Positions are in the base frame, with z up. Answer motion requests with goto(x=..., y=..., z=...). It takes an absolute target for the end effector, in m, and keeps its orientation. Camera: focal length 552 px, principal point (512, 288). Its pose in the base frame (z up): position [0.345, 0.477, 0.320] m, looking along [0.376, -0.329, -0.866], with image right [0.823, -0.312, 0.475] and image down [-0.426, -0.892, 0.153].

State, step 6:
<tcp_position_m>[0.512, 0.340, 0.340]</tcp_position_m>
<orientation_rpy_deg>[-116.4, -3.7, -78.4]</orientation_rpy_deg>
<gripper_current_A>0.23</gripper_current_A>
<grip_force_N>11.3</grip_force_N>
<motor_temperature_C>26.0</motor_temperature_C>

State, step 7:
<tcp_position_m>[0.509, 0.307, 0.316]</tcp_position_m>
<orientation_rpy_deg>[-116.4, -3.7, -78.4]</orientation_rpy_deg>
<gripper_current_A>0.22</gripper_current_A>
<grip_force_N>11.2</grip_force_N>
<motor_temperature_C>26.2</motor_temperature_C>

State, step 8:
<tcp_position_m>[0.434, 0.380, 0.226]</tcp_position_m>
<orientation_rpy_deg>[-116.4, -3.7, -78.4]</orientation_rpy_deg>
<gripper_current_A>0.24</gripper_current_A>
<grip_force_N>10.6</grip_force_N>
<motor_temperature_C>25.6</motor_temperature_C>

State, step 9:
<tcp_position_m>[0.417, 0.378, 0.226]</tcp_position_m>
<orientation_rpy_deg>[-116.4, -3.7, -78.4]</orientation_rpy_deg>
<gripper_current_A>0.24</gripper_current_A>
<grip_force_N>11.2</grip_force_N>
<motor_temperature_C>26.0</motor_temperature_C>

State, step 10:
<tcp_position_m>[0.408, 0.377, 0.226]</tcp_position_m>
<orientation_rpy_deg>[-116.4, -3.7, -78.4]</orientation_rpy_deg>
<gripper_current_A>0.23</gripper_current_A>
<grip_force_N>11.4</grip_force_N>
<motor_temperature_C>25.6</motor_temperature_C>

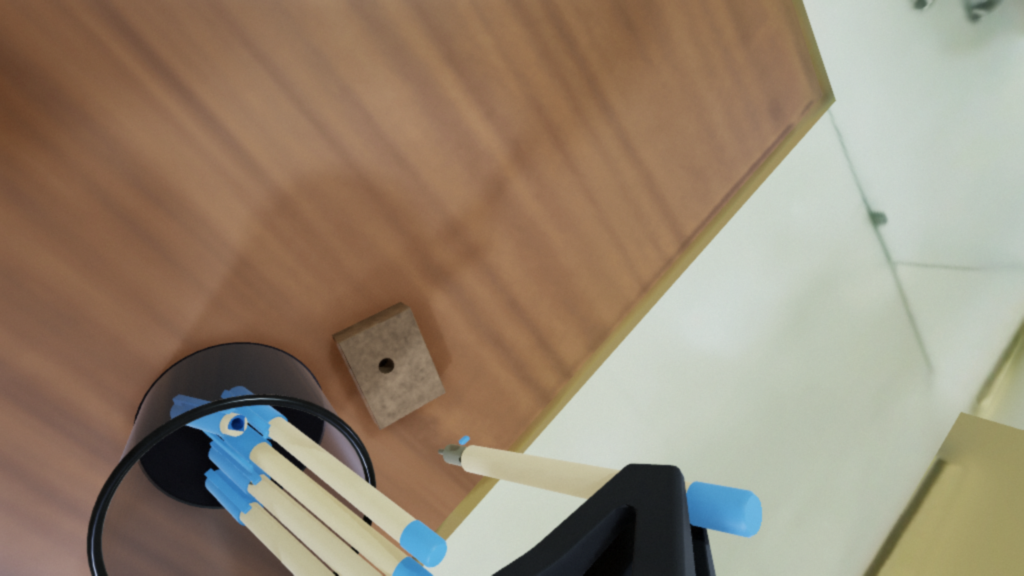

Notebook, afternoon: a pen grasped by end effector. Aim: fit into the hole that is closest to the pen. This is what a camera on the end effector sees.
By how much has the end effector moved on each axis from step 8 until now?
[-0.026, -0.003, 0.000]
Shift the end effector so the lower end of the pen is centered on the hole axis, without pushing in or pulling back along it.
goto(x=0.416, y=0.380, z=0.226)
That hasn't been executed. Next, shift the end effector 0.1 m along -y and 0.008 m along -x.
goto(x=0.400, y=0.277, z=0.226)
